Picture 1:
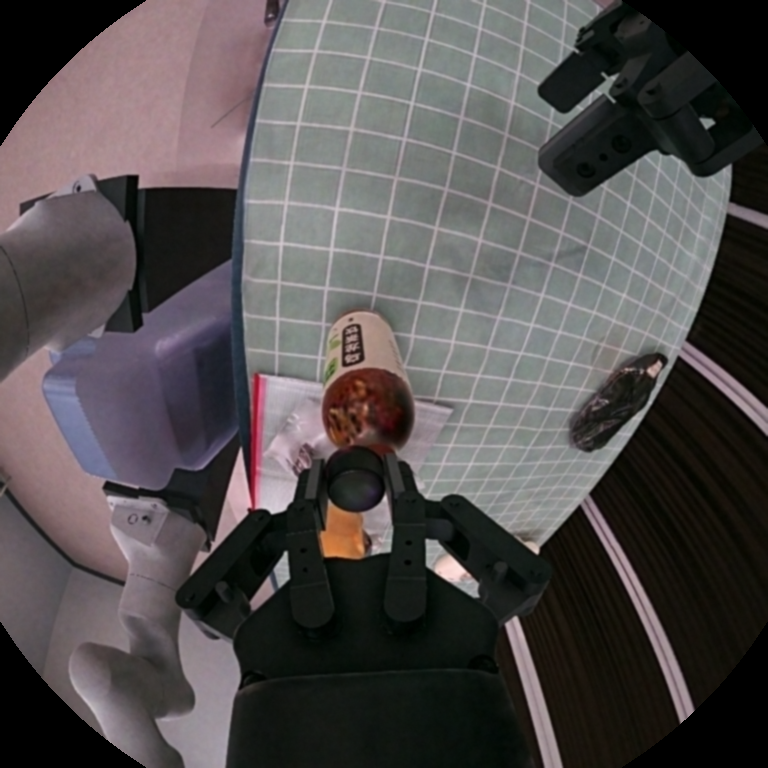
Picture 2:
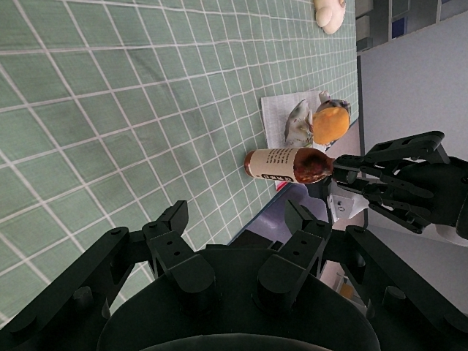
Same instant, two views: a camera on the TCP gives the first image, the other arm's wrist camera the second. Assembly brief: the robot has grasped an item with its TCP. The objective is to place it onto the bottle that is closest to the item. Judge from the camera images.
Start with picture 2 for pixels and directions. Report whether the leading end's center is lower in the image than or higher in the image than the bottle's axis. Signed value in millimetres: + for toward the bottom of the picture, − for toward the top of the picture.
8.0
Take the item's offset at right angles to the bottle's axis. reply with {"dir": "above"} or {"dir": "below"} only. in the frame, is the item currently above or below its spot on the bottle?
{"dir": "below"}
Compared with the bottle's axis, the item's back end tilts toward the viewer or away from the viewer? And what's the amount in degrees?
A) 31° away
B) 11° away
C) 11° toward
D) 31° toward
C
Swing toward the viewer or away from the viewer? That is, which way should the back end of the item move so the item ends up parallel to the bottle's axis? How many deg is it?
away, 11°
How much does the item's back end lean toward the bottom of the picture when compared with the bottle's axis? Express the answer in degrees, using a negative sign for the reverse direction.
8
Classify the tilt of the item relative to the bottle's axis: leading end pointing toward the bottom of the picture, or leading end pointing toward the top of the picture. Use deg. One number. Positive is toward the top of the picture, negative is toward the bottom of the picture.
8
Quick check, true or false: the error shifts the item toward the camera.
False
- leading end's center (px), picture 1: (354, 469)
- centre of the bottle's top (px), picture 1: (374, 460)
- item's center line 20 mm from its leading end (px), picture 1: (356, 491)
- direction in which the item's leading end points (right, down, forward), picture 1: [-0.12, -0.33, 0.93]
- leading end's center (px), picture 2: (338, 171)
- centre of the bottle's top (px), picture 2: (333, 166)
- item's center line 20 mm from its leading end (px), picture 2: (352, 174)
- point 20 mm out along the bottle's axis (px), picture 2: (348, 167)
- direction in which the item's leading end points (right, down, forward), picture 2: [-0.48, -0.21, 0.85]
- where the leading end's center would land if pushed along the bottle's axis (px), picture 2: (335, 171)
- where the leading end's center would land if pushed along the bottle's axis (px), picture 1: (354, 463)
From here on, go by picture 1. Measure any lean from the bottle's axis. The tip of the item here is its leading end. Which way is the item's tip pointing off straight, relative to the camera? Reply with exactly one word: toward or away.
away
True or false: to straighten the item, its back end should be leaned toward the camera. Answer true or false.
false
